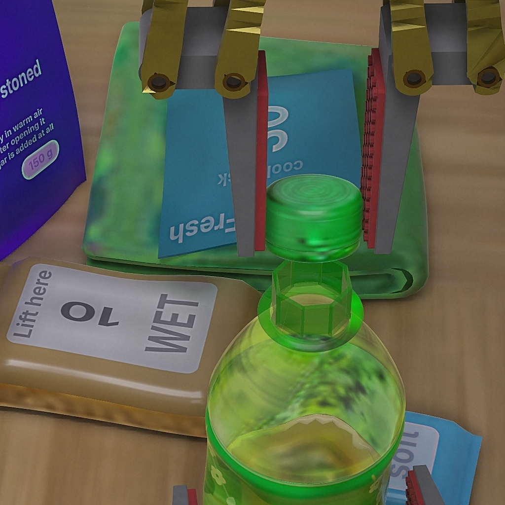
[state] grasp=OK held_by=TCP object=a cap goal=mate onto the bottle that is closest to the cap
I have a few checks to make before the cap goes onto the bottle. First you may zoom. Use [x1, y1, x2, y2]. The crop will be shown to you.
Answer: [190, 140, 380, 330]
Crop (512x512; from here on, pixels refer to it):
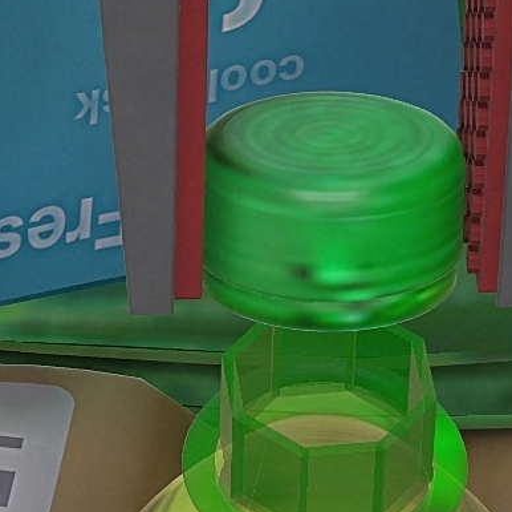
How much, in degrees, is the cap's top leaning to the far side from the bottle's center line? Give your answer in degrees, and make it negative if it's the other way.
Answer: 21
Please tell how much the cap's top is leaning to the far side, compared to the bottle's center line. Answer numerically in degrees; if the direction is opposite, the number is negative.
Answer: 21
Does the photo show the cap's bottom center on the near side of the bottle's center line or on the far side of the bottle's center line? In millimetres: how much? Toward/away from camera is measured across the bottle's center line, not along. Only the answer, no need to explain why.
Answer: 2.2 mm to the far side
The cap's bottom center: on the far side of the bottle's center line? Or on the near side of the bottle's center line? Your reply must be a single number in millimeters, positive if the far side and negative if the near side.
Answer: 2.2
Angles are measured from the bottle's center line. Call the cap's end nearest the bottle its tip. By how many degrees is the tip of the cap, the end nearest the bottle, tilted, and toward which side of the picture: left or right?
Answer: 2° to the right
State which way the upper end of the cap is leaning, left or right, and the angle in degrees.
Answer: Left, 2 degrees
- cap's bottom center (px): [328, 279]
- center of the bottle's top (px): [328, 377]
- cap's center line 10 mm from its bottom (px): [328, 194]
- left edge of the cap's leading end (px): [199, 276]
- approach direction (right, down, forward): [-0.01, 0.69, 0.72]
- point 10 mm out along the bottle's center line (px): [331, 315]
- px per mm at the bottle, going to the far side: 6.6
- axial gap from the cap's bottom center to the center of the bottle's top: 13.4 mm
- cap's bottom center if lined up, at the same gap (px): [332, 293]
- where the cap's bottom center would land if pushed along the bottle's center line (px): [324, 363]
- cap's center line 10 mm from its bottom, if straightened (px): [331, 214]
